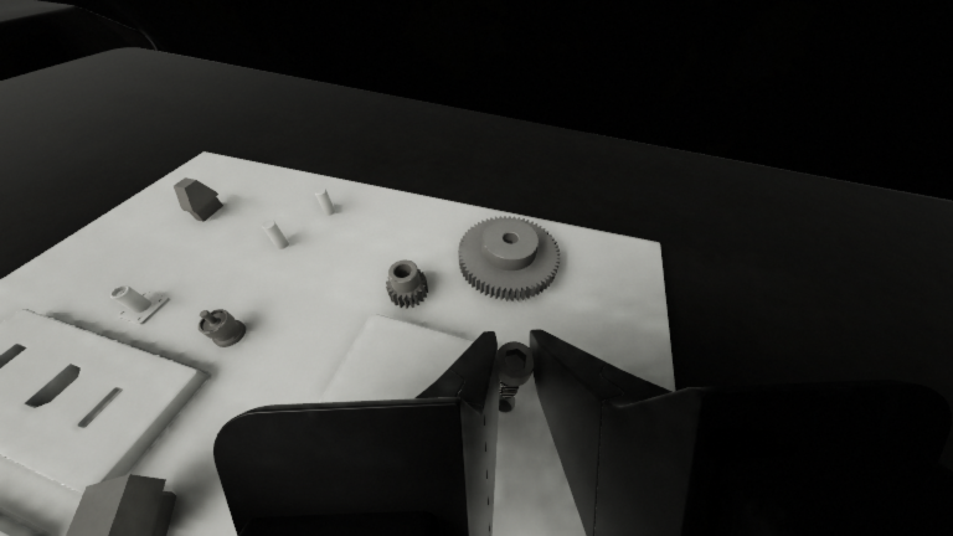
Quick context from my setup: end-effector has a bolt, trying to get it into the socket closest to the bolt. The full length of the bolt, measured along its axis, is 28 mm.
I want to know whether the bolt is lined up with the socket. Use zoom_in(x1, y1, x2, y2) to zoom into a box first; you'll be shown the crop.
zoom_in(450, 310, 580, 440)
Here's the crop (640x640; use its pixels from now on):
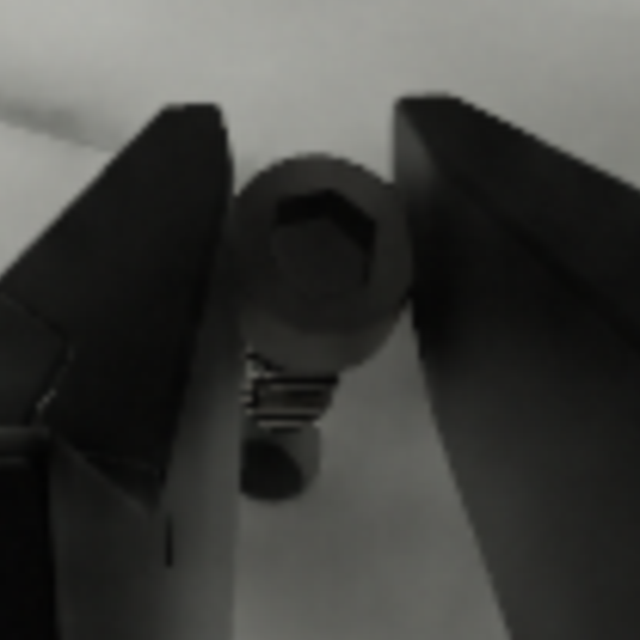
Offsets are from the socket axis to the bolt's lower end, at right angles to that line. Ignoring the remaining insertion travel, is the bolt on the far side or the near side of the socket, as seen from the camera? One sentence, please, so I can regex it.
It is on the far side.
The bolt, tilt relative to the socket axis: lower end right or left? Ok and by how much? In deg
0°
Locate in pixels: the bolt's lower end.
x=283, y=379
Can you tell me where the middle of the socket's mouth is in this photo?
x=269, y=445
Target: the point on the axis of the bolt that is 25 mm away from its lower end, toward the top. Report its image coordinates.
x=317, y=259
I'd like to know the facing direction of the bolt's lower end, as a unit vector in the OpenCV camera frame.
[-0.01, 0.63, 0.78]
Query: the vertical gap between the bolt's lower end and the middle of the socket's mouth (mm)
12 mm
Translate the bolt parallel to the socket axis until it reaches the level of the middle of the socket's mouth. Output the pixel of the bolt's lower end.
x=271, y=426
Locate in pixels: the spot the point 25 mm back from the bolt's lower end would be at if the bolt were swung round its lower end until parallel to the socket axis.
x=314, y=256
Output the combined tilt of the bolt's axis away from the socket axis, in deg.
1°
